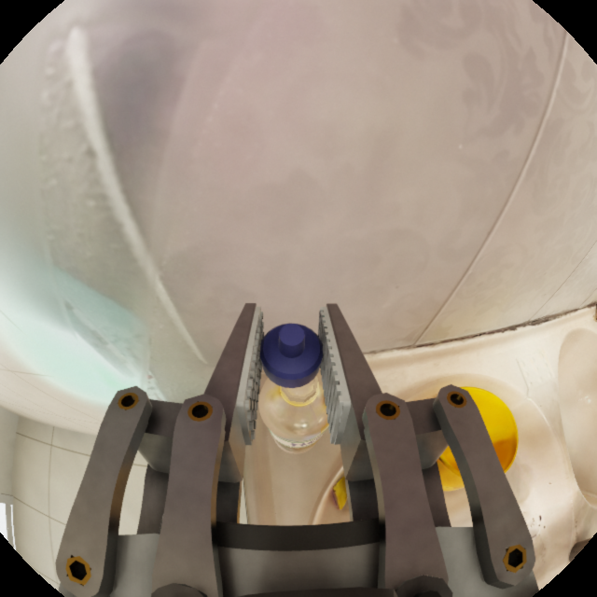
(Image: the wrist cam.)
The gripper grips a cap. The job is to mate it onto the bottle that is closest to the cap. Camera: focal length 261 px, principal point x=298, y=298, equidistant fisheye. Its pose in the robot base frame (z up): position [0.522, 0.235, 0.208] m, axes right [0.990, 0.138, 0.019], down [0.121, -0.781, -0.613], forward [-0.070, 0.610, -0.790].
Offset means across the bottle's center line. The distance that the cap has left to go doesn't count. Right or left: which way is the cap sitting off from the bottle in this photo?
left

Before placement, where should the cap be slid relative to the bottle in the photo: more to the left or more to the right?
It should be slid more to the right.

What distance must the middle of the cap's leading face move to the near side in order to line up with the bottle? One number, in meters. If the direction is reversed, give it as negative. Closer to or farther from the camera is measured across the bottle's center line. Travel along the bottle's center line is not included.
-0.0013

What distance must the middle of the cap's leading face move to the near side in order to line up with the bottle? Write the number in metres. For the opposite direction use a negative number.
-0.0013

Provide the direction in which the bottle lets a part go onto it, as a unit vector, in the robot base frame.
[0.00, 0.00, -1.00]

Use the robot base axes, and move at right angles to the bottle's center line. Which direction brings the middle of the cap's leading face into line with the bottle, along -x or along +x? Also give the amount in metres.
+x, 0.0042 m

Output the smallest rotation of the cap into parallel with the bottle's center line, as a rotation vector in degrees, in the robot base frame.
[0, -1, 0]

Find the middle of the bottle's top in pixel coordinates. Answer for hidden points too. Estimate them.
x=299, y=382

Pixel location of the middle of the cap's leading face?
x=291, y=360

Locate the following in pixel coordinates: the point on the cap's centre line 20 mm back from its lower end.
x=291, y=337

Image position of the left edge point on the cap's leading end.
x=261, y=359

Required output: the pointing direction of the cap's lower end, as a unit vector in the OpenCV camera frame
[-0.03, 0.62, 0.79]

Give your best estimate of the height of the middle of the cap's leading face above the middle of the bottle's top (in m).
0.0309 m

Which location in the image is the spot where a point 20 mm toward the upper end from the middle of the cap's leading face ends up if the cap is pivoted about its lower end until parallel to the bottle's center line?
x=291, y=337
